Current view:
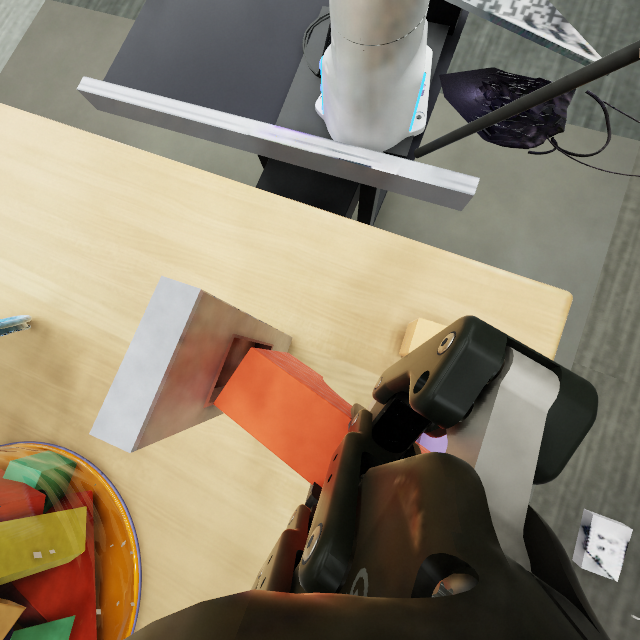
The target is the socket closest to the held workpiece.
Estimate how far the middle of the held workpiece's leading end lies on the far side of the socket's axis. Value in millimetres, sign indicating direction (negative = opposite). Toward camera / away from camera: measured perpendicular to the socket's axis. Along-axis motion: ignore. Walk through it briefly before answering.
Leading end at (258, 372), socket at (247, 368)
Gap along the axis ≈ 8.8 mm
Pushed straight in, it lands at (247, 368)
Its miss has a component of 0.2 px closer to the camera
Scale that way ≈ 0.49 px/mm
Offset = 0.2 / 0.49 = 0.4 mm
Final answer: -0.4
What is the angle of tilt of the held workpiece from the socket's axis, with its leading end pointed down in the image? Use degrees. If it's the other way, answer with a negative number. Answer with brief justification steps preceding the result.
Leading end at (258, 372)
50 mm back along its center line: (318, 417)
If it were straight, that would be at (327, 398)
The difference has a component of 20.5 px down in the image
At about 1.62 px/mm, that's 20.5 / 1.62 = 12.7 mm
Its rear end leans asin(12.7 / 50) = 15° that way, so its leading end points up in the image
Final answer: -15
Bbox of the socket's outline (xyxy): [207, 337, 272, 403]
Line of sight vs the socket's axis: 70°
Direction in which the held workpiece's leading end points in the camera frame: [-0.82, -0.53, 0.21]
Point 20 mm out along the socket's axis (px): (273, 378)
